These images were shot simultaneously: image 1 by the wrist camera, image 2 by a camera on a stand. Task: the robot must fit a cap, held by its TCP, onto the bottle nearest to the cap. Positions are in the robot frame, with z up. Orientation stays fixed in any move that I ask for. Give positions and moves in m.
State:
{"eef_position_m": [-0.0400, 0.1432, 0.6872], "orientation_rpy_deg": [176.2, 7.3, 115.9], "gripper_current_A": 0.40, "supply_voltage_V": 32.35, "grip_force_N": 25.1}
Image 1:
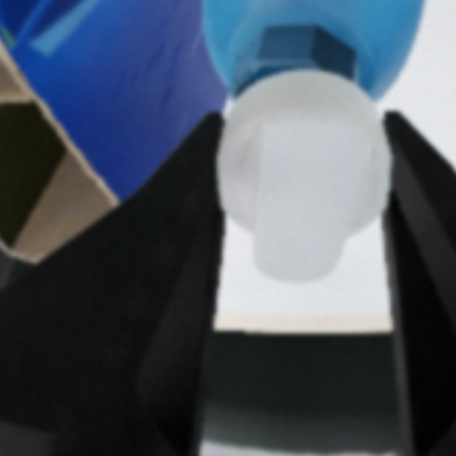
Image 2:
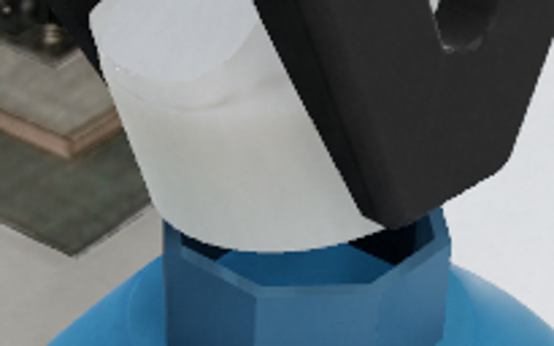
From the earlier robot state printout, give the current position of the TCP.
[-0.0400, 0.1432, 0.6872]
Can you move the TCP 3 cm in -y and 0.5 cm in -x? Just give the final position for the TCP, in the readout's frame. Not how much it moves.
[-0.0450, 0.1132, 0.6872]
